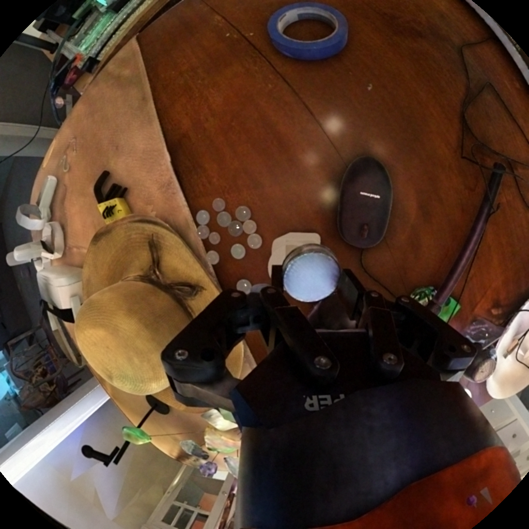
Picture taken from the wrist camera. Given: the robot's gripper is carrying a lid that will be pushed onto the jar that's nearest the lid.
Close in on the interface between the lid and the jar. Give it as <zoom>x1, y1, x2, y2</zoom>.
<zoom>240, 200, 380, 340</zoom>
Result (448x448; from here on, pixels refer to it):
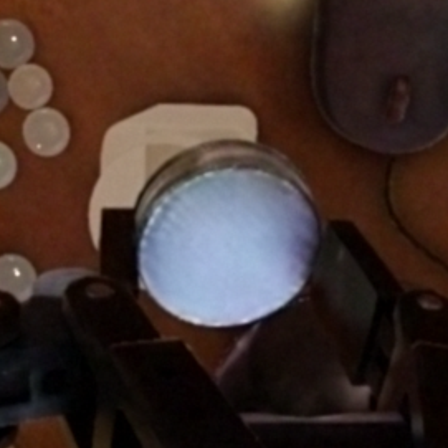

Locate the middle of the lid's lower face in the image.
[222, 225]

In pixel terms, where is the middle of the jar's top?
[162, 219]

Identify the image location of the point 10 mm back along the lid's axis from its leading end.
[229, 248]

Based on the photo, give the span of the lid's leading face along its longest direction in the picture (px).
185

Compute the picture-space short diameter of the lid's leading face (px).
158

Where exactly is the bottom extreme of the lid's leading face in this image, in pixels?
[214, 301]

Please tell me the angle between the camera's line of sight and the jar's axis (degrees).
15.9

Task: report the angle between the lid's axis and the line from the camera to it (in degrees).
32.4

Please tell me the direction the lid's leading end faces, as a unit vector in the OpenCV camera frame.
[0.02, -0.49, 0.87]

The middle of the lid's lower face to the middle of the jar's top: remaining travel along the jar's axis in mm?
8.9 mm

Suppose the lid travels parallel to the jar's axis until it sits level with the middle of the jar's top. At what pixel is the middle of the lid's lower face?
[224, 216]

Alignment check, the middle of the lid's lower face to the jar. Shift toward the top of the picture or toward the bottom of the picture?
Down

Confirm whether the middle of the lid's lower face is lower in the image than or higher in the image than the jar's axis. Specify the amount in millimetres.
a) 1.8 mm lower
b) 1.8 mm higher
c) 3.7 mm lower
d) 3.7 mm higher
b

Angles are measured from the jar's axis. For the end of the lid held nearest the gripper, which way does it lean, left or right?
right

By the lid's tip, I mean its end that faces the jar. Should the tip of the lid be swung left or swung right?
It should be swung right.

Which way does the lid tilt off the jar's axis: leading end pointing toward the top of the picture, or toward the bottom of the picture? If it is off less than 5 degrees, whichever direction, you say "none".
Up

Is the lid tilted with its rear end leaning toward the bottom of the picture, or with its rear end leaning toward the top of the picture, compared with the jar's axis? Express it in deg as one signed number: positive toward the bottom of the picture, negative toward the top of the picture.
16.3
